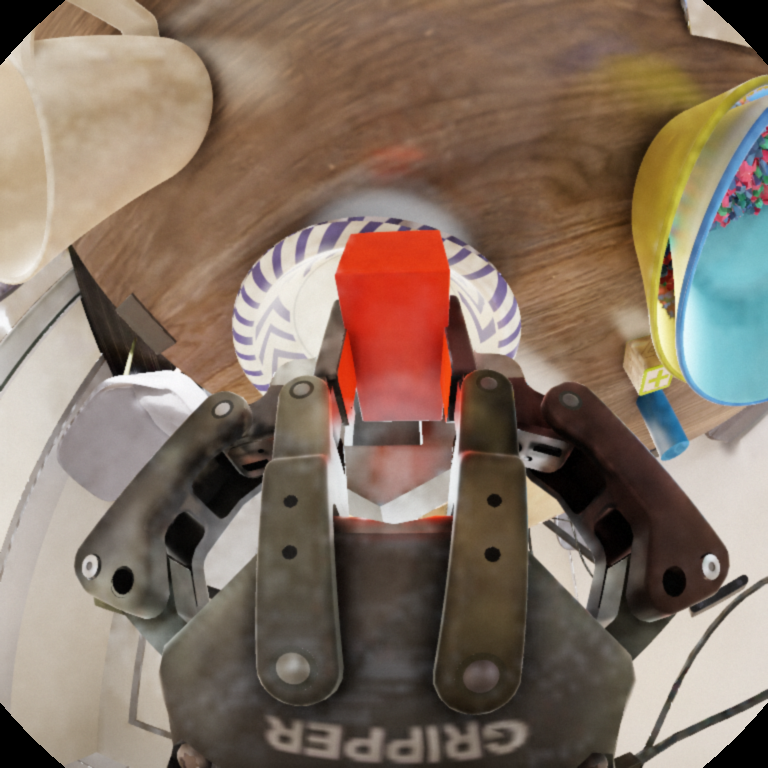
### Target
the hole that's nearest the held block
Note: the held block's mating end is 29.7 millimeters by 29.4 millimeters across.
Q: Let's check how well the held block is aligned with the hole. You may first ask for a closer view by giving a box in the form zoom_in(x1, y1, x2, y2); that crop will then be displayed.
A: zoom_in(250, 190, 550, 490)
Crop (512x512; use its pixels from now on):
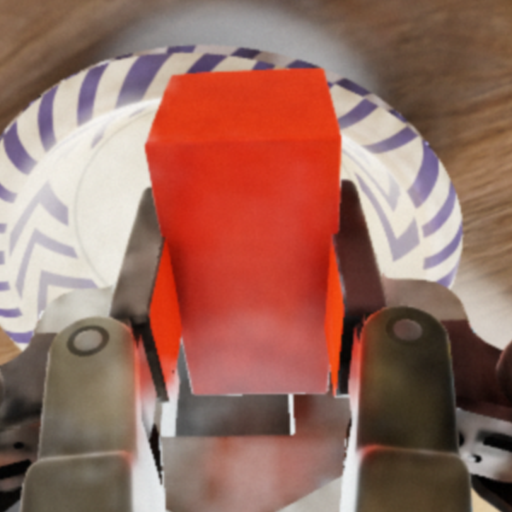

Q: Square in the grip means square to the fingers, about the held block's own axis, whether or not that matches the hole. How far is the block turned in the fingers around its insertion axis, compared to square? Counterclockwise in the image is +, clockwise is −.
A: -2°

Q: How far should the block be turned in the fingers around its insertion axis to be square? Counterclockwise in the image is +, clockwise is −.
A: 2°

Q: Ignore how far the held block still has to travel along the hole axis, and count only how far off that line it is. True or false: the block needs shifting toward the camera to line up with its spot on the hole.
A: True

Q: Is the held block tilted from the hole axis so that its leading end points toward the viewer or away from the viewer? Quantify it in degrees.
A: toward, 1°

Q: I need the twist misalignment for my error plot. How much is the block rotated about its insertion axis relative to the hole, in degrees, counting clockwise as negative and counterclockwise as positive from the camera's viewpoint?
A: -2°

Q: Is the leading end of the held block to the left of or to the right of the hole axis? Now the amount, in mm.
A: right, 8.2 mm

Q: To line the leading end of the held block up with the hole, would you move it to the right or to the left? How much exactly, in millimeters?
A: left, 8.2 mm
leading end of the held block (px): (260, 346)
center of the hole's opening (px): (227, 382)
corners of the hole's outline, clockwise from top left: (170, 337), (289, 334), (294, 434), (158, 436)
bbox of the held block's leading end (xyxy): [190, 301, 327, 396]
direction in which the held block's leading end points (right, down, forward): [0.08, 0.70, 0.71]
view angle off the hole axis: 38°
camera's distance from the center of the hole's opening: 13.9 cm
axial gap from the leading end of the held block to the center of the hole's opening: 8.1 mm
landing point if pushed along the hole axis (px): (261, 368)
